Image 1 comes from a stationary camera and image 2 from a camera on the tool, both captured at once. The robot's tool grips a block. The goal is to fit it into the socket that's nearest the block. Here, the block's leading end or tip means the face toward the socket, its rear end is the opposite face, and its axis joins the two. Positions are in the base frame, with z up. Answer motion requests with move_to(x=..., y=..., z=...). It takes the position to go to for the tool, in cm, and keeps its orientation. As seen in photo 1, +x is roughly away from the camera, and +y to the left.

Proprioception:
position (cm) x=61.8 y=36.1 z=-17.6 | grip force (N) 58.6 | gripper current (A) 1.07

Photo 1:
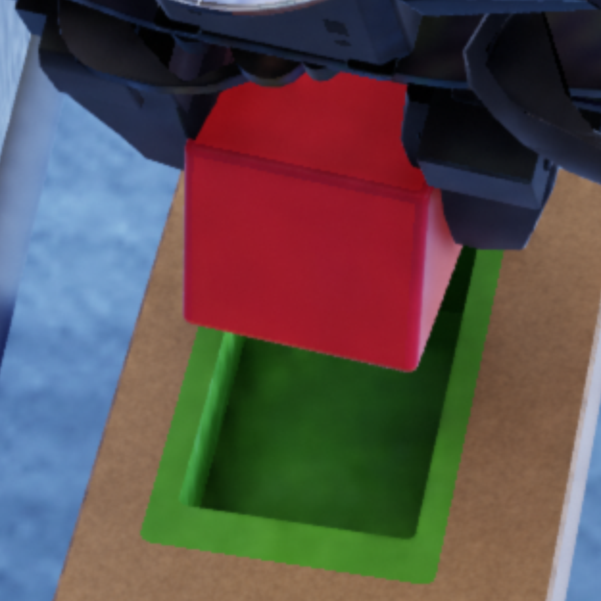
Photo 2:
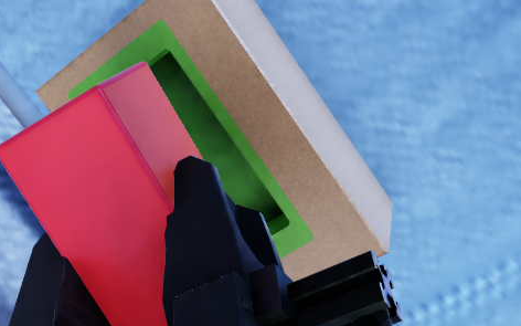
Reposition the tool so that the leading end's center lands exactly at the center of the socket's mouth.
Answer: move_to(x=61.8, y=36.3, z=-20.6)
